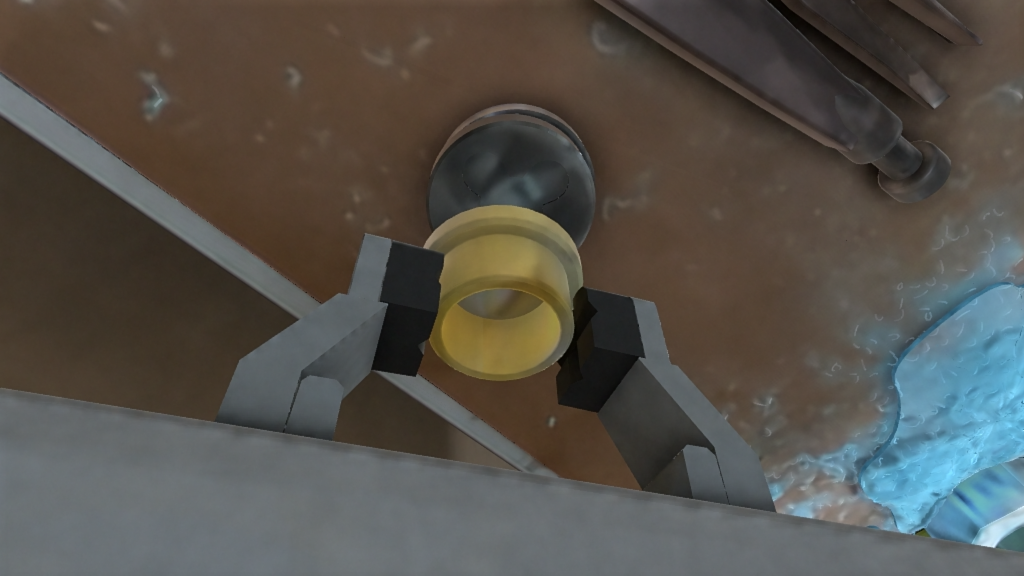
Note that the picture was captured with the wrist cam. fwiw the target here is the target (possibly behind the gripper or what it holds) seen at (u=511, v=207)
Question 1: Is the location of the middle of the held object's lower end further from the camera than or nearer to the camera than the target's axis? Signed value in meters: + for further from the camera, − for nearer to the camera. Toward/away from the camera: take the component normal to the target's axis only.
-0.006
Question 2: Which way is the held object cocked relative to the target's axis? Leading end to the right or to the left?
Right
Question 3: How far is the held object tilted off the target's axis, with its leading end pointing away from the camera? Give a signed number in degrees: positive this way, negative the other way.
-12
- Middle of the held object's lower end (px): (499, 274)
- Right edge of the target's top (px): (596, 198)
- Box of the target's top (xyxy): [425, 121, 596, 283]
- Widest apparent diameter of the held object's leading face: 163 px
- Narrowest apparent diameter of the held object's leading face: 126 px
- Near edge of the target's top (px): (502, 121)
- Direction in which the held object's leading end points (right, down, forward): [-0.03, -0.64, 0.77]
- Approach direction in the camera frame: [-0.05, -0.46, 0.89]
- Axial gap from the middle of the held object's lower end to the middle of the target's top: 0.055 m
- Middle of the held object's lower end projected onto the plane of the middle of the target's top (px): (493, 189)
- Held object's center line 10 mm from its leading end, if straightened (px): (501, 297)
